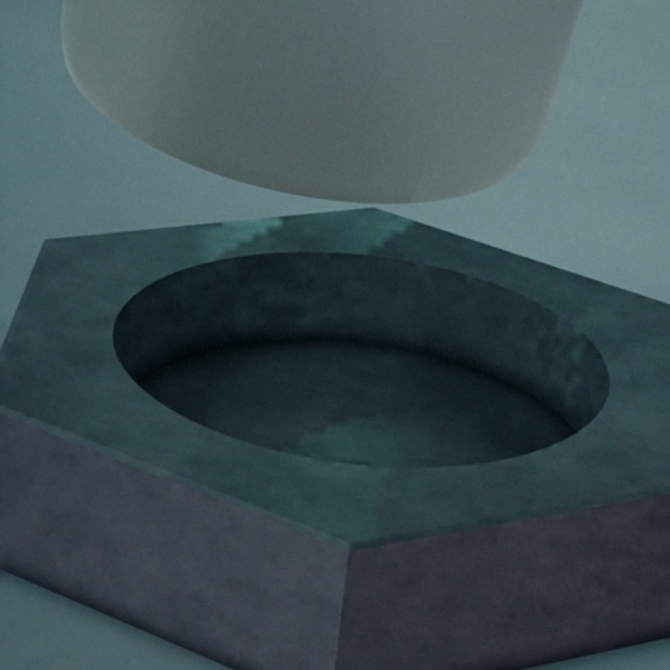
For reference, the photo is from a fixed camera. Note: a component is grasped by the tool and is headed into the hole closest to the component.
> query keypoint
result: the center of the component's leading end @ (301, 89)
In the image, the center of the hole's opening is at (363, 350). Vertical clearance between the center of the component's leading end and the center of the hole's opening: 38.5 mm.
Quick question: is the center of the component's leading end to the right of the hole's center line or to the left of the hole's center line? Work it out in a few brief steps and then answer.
Bottom at (301, 89), hole at (363, 350)
Gap along the axis ≈ 38.5 mm
Pushed straight in, it lands at (279, 313)
Its miss has a component of 87.3 px left
Scale that way ≈ 6.23 px/mm
Offset = 87.3 / 6.23 = 14.0 mm
Final answer: left
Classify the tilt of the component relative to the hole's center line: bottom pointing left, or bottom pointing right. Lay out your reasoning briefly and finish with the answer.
Bottom at (301, 89)
10 mm back along its center line: (313, 32)
If it were straight, that would be at (307, 28)
The difference has a component of 6.5 px right
At about 6.51 px/mm, that's 6.5 / 6.51 = 1.0 mm
Its tail end leans asin(1.0 / 10) = 6° that way, so its bottom points left
Final answer: left
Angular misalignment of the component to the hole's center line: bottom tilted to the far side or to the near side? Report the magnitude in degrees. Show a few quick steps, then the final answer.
Bottom at (301, 89)
10 mm back along its center line: (313, 32)
If it were straight, that would be at (307, 28)
The difference has a component of 2.2 px to the near side
At about 1.95 px/mm, that's 2.2 / 1.95 = 1.1 mm
Its tail end leans asin(1.1 / 10) = 6° that way, so its bottom points to the far side
Final answer: 6° to the far side
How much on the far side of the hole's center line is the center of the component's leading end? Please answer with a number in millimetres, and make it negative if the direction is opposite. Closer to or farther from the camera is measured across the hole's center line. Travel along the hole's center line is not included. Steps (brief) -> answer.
Bottom at (301, 89), hole at (363, 350)
Gap along the axis ≈ 38.5 mm
Pushed straight in, it lands at (279, 313)
Its miss has a component of 27.0 px to the far side
Scale that way ≈ 2.56 px/mm
Offset = 27.0 / 2.56 = 10.5 mm
Final answer: 10.5
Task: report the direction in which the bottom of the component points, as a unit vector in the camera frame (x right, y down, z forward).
[-0.22, 0.84, 0.50]
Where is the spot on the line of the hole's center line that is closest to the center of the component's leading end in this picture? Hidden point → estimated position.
(389, 122)
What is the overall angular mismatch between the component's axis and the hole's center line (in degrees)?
9
